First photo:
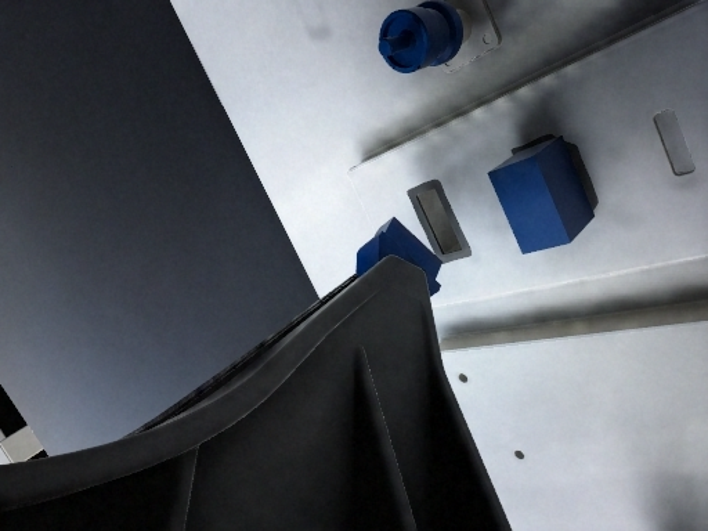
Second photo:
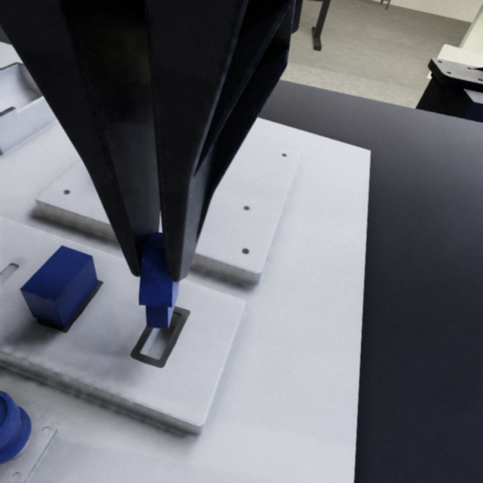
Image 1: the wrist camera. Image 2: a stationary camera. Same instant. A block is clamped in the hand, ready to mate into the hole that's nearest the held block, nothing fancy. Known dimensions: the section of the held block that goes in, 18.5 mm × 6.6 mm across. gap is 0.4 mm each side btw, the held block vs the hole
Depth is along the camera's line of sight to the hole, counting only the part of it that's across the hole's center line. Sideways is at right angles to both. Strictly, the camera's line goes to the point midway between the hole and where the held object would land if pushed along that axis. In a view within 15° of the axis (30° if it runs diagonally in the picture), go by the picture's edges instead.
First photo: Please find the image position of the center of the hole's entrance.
(438, 222)
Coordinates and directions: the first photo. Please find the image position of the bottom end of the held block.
(410, 245)
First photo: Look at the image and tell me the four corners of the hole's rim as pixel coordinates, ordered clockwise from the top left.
(415, 195), (434, 187), (462, 249), (442, 255)
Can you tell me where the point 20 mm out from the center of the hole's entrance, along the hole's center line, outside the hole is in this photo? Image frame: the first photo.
(400, 250)
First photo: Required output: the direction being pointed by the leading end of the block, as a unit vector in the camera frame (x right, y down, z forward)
[0.35, -0.61, 0.70]
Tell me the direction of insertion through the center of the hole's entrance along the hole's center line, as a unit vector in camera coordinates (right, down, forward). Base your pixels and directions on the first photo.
[0.61, -0.42, 0.67]
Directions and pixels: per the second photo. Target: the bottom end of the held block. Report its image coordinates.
(163, 309)
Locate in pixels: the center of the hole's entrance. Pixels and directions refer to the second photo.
(161, 332)
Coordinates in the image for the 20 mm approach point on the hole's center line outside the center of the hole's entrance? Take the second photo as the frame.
(161, 301)
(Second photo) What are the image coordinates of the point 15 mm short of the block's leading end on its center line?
(162, 270)
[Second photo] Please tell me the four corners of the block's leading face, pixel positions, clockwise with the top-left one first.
(159, 291), (178, 293), (168, 328), (146, 327)
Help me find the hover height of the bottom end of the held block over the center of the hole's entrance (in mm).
14.8
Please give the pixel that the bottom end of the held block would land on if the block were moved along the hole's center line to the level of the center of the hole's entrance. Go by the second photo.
(163, 331)
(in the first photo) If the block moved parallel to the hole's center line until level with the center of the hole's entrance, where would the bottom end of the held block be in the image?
(438, 224)
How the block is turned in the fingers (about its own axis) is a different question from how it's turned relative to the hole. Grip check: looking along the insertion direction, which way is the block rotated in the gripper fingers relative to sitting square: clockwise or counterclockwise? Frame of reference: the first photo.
Counterclockwise
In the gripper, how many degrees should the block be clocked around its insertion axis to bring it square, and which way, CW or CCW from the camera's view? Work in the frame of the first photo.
6° CW
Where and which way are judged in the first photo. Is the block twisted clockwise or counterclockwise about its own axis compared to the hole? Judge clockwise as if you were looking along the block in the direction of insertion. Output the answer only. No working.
Counterclockwise
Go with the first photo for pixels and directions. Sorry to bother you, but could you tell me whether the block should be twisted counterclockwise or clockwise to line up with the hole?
Clockwise
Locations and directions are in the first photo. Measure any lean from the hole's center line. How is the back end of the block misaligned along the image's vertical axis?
Tilted down
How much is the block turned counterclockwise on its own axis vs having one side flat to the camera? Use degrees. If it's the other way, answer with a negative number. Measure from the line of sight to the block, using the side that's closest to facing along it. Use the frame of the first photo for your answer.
-22
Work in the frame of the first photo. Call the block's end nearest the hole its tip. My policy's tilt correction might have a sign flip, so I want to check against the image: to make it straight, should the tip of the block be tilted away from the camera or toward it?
The tip should be tilted toward the camera.
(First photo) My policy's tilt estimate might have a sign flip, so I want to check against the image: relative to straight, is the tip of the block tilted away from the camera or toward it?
The tip is tilted away from the camera.
